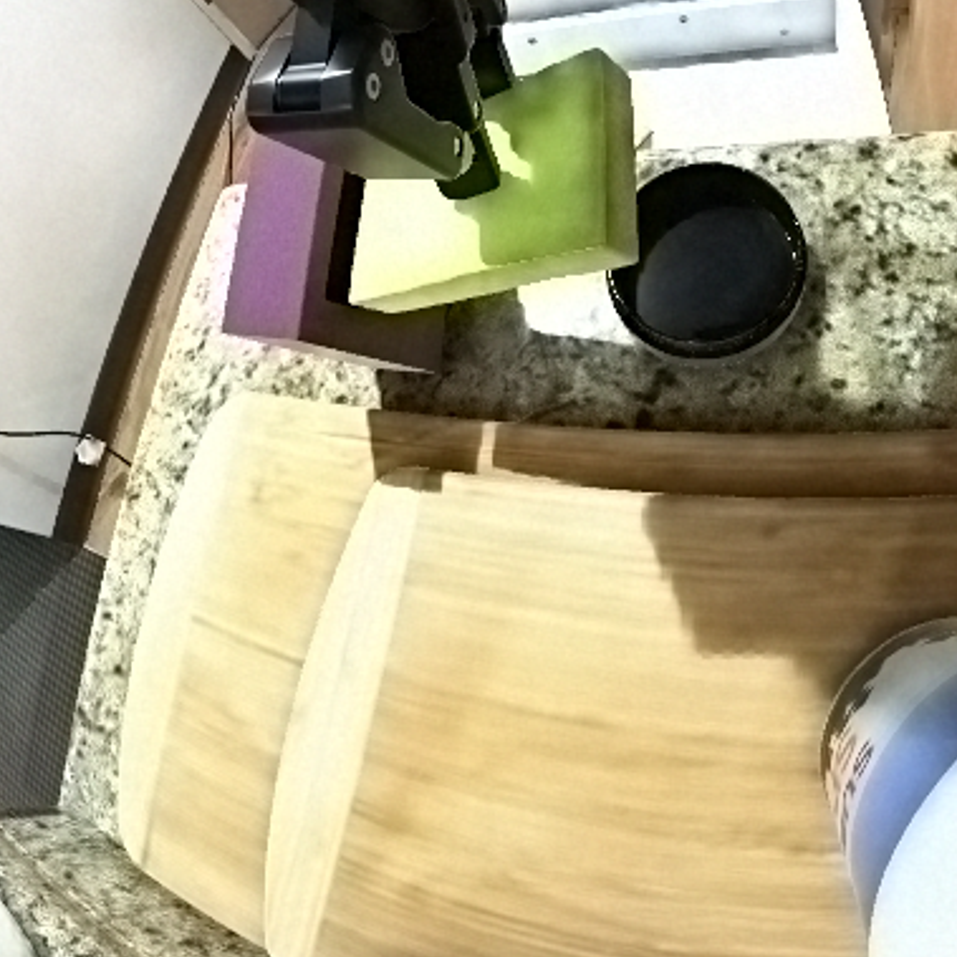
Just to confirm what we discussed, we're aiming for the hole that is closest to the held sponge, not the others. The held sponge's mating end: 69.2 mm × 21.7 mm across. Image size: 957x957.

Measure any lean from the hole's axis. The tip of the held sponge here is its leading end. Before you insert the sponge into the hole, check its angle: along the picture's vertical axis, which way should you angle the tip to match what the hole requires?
Up

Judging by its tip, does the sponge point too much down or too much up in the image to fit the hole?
down

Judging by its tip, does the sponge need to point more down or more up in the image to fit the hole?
up

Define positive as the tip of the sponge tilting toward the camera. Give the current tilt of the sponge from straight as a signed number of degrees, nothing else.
-17

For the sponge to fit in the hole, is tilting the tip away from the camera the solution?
No

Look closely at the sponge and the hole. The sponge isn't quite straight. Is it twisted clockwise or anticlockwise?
clockwise

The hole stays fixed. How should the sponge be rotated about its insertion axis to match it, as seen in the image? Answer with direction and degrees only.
counterclockwise 4 degrees

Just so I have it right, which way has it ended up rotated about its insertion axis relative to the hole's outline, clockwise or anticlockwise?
Clockwise

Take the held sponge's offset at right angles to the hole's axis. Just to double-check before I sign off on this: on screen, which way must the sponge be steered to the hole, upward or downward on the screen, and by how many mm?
Upward, 5.1 mm

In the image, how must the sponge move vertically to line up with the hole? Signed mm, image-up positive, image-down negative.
+5.1 mm

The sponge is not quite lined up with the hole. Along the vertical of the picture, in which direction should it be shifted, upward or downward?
Upward
